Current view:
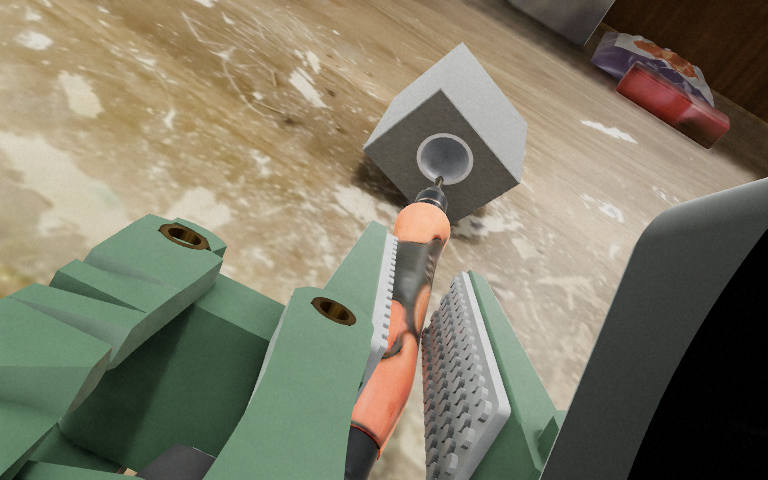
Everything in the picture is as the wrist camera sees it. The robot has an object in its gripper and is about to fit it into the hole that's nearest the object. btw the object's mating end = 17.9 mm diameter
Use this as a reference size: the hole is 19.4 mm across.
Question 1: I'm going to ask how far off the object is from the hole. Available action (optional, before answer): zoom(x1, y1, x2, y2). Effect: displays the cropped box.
zoom(330, 60, 580, 310)
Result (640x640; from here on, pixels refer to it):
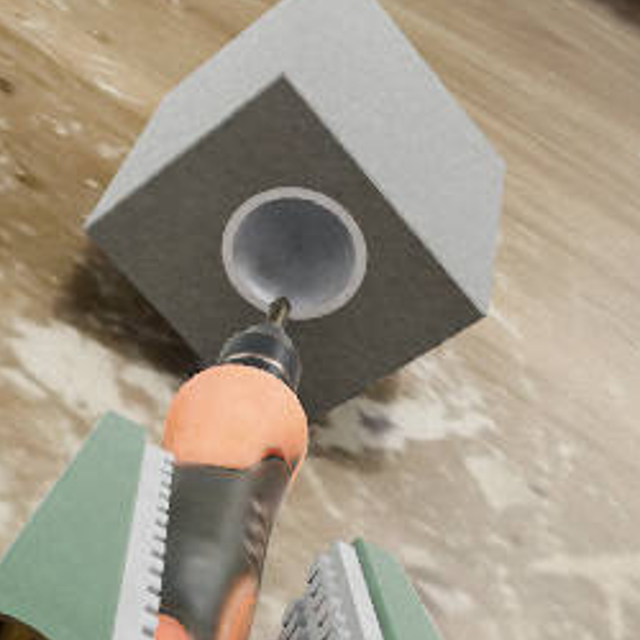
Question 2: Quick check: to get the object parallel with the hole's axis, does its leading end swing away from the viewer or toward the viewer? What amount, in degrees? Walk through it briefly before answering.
Leading end at (283, 298)
50 mm back along its center line: (209, 509)
If it were straight, that would be at (212, 503)
The difference has a component of 6.6 px away from the viewer
At about 6.71 px/mm, that's 6.6 / 6.71 = 1.0 mm
Its tail end leans asin(1.0 / 50) = 1° that way, so its leading end points toward the viewer
So: away, 1°
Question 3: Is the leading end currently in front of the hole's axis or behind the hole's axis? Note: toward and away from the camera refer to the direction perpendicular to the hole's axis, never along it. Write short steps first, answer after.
Leading end at (283, 298), hole at (293, 255)
Gap along the axis ≈ 20.6 mm
Pushed straight in, it lands at (306, 234)
Its miss has a component of 23.9 px toward the viewer
Scale that way ≈ 5.79 px/mm
Offset = 23.9 / 5.79 = 4.1 mm
So: in front
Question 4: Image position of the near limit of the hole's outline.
(312, 201)
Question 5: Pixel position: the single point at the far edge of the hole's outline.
(275, 306)
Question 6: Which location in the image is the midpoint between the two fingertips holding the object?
(199, 592)
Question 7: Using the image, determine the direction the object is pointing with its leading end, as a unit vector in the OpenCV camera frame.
[0.25, -0.58, 0.78]
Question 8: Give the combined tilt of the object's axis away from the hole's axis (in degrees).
1°
